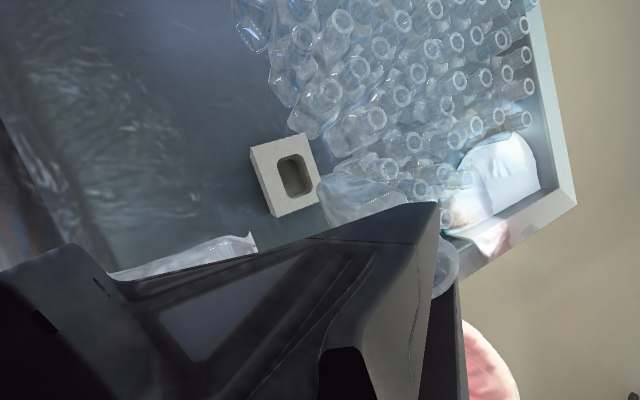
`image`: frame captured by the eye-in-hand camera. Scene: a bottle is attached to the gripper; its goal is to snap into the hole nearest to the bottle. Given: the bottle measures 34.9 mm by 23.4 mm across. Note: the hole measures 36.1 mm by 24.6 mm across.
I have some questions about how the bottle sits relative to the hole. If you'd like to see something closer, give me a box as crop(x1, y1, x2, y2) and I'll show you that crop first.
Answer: crop(230, 110, 410, 290)
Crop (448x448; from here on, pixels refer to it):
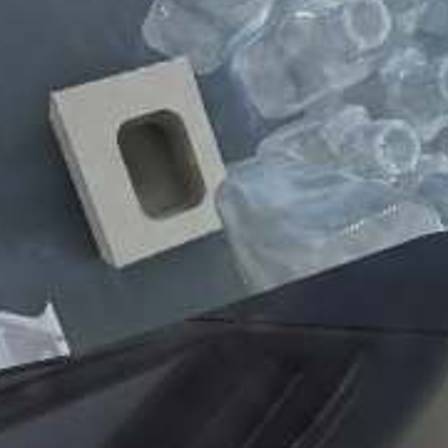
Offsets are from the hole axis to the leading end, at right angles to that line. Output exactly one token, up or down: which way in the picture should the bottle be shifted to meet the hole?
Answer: up
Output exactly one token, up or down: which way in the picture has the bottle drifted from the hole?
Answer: down
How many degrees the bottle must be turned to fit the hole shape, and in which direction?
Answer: 5° clockwise
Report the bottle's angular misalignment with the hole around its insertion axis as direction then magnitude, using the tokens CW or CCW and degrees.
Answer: CCW 5
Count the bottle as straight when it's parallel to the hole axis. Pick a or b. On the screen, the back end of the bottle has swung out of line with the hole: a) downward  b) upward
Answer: a
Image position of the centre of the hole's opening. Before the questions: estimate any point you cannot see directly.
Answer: (162, 164)
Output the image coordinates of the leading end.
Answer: (271, 228)
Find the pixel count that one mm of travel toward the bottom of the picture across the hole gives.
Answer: 2.9
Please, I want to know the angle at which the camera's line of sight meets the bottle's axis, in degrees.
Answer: 22
